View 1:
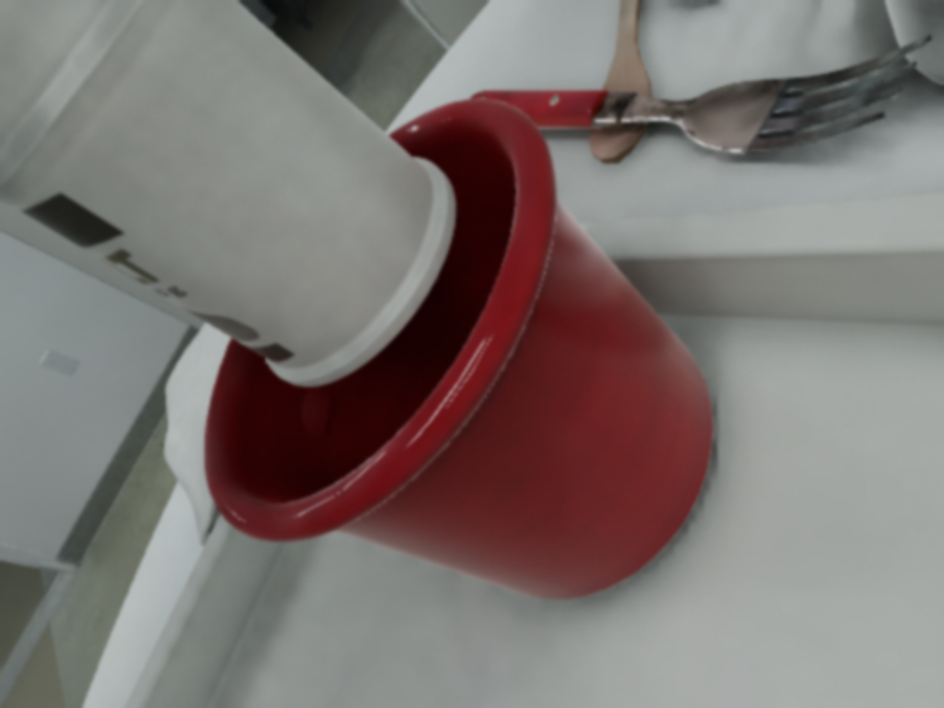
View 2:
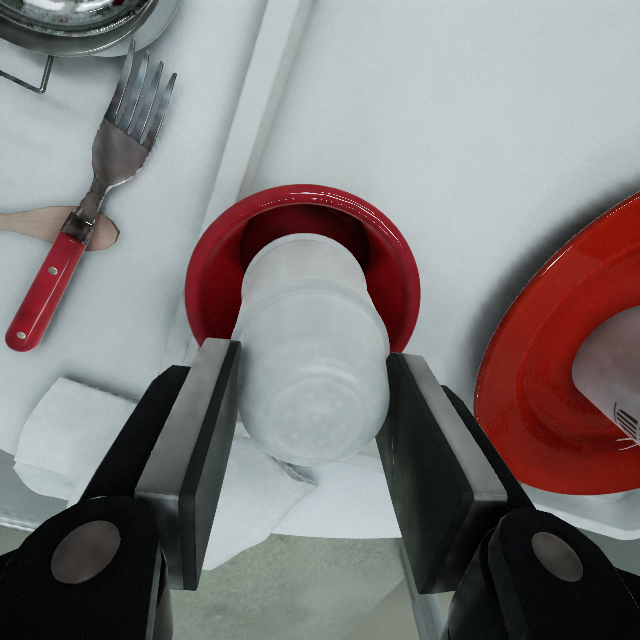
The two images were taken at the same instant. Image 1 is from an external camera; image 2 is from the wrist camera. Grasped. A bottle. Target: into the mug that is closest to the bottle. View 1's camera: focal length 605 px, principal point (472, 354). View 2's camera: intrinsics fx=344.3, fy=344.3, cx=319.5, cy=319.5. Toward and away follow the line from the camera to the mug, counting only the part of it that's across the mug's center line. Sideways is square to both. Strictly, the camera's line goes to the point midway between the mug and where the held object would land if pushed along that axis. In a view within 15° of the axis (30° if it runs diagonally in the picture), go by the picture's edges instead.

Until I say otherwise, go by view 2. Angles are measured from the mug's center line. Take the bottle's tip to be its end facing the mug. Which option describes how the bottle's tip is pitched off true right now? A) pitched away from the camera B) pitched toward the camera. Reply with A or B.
A
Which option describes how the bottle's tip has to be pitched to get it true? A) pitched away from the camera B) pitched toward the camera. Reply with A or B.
B
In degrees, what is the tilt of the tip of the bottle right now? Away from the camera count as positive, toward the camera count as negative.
+4°
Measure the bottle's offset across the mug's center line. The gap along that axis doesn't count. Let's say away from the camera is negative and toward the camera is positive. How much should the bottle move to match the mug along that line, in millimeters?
-7.4 mm
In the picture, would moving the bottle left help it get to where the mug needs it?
Yes
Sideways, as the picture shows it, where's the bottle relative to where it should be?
Too far right
